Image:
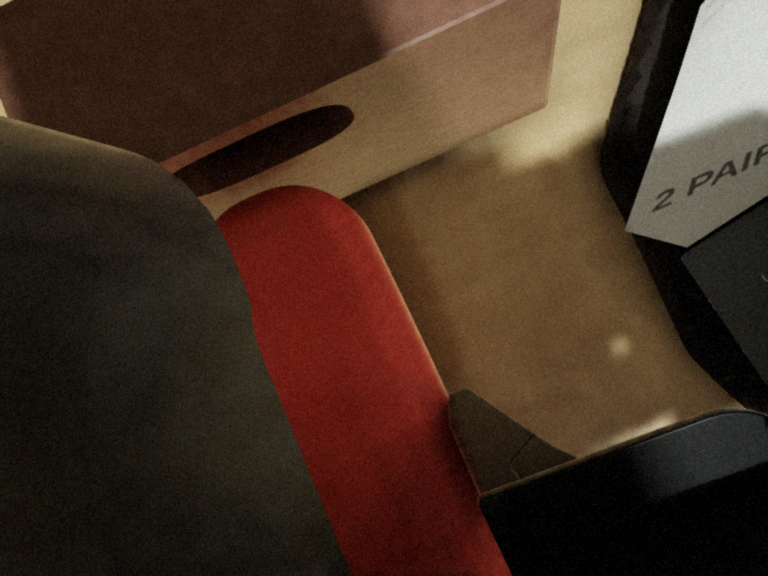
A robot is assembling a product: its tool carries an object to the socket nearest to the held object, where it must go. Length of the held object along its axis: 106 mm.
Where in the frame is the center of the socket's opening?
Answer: x=256, y=154
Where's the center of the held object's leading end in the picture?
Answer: x=261, y=197
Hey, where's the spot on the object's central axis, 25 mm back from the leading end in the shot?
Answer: x=305, y=317
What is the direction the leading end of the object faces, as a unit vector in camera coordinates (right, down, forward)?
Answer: [-0.36, -0.92, 0.15]
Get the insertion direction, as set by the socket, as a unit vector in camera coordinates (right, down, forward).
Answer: [-0.38, -0.92, 0.10]
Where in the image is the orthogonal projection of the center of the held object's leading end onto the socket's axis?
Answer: x=263, y=172
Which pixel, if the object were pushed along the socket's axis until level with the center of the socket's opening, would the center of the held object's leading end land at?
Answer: x=255, y=182
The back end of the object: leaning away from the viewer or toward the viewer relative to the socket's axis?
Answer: Toward
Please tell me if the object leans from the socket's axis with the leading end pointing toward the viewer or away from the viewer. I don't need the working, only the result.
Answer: Away
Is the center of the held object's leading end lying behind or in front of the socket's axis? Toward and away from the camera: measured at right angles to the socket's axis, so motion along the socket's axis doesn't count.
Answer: Behind
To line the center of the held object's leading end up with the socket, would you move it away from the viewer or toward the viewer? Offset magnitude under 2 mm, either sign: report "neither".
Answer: Toward
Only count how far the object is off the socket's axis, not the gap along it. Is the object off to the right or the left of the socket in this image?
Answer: The left
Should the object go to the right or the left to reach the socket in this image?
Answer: The right
